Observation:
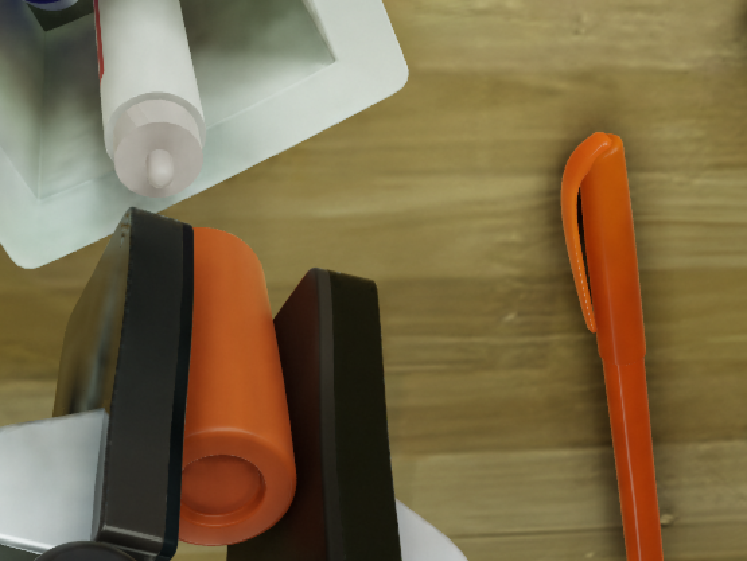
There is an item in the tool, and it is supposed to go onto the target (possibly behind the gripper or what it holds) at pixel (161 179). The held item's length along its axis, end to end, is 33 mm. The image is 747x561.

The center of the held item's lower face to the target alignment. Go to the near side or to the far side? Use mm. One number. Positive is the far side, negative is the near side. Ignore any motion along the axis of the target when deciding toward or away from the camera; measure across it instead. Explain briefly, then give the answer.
Leading end at [195, 284], target at [161, 179]
Gap along the axis ≈ 23.6 mm
Pushed straight on, it lands at [179, 197]
Its miss has a component of 20.4 px to the far side
Scale that way ≈ 6.87 px/mm
Offset = 20.4 / 6.87 = 3.0 mm
Answer: -3.0
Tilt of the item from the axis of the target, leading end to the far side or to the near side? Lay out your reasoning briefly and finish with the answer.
Leading end at [195, 284]
30 mm back along its center line: [216, 469]
If it were straight, that would be at [224, 442]
The difference has a component of 26.6 px to the far side
At about 8.83 px/mm, that's 26.6 / 8.83 = 3.0 mm
Its back end leans asin(3.0 / 30) = 6° that way, so its leading end points to the near side
Answer: Near side
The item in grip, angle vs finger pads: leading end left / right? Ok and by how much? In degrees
0 deg
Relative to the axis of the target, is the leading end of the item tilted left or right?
Right
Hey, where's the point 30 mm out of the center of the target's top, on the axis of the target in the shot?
[179, 292]
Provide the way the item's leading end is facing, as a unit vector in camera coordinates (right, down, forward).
[-0.07, -0.46, 0.88]
